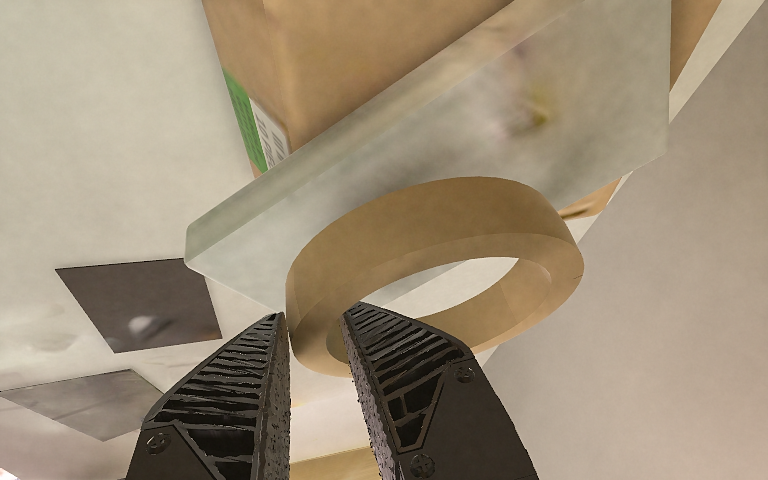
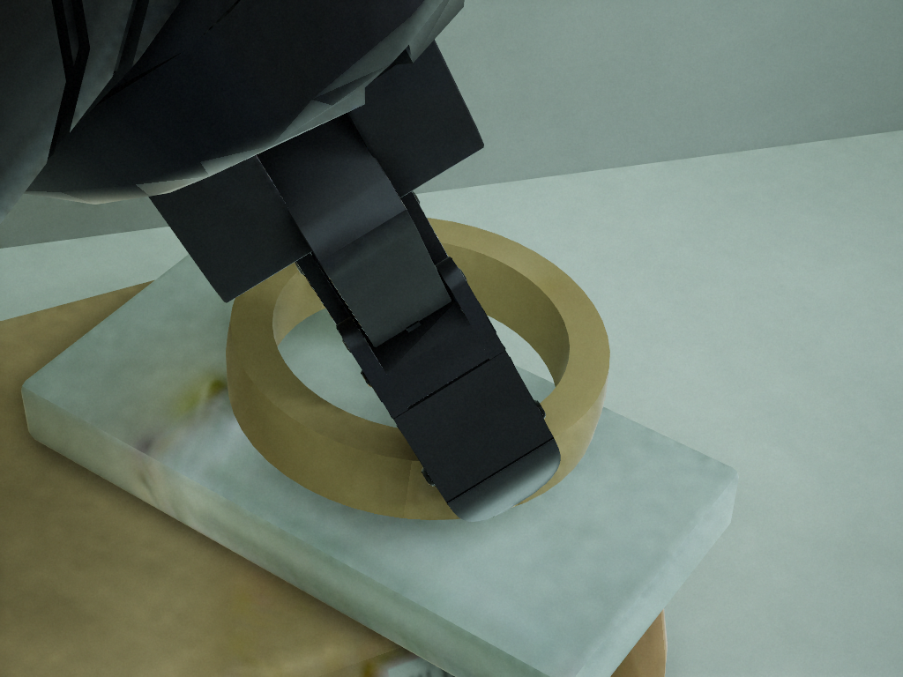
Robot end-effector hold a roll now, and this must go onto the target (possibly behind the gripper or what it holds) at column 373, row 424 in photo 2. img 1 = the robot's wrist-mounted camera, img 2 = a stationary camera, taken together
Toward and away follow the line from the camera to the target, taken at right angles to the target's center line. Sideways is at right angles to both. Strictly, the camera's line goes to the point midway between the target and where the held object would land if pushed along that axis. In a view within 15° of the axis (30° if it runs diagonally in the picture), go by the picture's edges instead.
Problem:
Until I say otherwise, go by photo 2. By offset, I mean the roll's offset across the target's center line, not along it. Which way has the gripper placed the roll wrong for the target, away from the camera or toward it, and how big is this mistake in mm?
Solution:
Toward the camera, 12.7 mm.
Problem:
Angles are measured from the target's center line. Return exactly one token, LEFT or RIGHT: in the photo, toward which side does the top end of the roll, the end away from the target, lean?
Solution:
RIGHT
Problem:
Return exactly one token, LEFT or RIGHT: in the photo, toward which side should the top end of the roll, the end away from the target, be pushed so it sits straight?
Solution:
LEFT
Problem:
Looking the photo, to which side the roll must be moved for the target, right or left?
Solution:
Left
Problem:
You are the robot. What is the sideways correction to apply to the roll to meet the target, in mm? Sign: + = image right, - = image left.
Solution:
-10.8 mm
